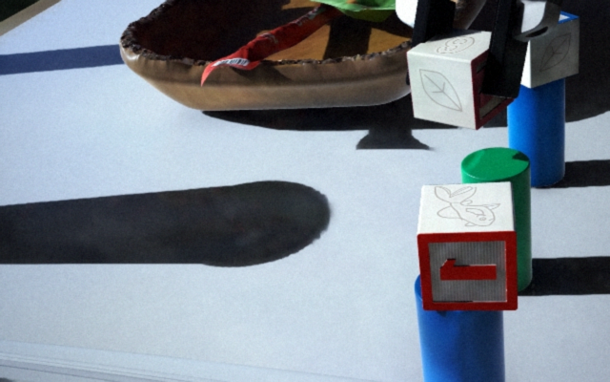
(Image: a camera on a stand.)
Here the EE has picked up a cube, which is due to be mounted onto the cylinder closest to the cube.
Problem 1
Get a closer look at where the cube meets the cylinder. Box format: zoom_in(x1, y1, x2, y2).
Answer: zoom_in(380, 0, 590, 210)
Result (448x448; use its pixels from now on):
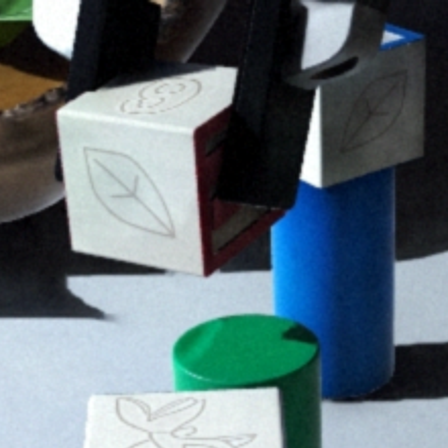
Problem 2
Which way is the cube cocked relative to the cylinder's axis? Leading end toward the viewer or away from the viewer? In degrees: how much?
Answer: away, 1°
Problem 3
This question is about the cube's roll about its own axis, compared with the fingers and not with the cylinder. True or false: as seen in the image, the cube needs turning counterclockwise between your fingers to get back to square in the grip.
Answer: True
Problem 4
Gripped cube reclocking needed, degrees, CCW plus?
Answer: +5°
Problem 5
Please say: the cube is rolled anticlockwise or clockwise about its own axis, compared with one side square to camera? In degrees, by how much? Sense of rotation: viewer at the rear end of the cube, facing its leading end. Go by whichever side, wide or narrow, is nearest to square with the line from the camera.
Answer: clockwise, 34°
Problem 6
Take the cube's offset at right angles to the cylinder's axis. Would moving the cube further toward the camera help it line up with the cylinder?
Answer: Yes
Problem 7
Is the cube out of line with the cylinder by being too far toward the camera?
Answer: No
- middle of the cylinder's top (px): (245, 346)
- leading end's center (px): (178, 234)
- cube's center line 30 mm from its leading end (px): (167, 91)
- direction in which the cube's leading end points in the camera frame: [0.17, 0.85, 0.49]
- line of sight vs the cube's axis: 64°
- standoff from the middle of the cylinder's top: 22.1 mm
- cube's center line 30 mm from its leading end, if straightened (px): (171, 89)
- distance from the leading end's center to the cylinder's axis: 13.6 mm
